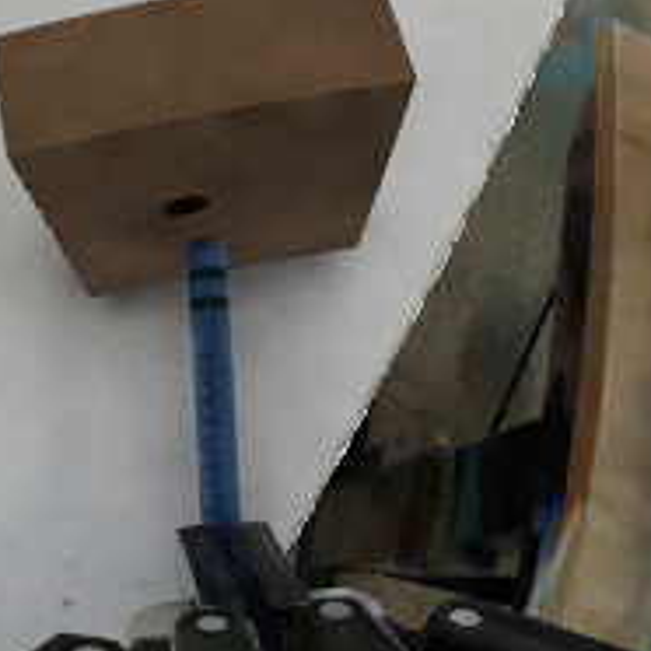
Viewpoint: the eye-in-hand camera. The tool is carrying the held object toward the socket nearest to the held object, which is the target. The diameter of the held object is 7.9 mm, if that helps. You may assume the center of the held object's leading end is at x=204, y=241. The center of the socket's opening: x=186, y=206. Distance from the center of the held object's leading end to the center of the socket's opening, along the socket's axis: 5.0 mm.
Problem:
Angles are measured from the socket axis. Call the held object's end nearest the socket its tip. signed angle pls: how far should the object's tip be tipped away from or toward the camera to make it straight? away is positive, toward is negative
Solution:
+3°

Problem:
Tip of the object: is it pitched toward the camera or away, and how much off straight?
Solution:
Toward, 3°

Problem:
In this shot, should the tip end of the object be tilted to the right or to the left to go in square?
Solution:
It should be tilted to the left.

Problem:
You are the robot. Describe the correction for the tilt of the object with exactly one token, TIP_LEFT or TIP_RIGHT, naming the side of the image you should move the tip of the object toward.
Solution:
TIP_LEFT

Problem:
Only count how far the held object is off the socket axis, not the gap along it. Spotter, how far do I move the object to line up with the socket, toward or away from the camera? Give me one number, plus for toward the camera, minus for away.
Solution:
+7.8 mm

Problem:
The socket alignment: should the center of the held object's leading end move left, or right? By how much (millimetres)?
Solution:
Left, 2.1 mm

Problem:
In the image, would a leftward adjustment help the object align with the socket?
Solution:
Yes

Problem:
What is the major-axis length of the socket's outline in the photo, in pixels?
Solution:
48 px

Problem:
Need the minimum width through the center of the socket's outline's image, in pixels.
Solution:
18 px

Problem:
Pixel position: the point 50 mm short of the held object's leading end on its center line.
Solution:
x=219, y=496

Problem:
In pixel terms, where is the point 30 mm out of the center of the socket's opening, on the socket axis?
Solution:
x=217, y=355

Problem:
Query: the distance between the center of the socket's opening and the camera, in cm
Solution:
17.4 cm

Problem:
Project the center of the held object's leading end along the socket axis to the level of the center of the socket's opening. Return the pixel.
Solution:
x=199, y=218

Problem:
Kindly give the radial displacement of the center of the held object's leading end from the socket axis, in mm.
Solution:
8.1 mm
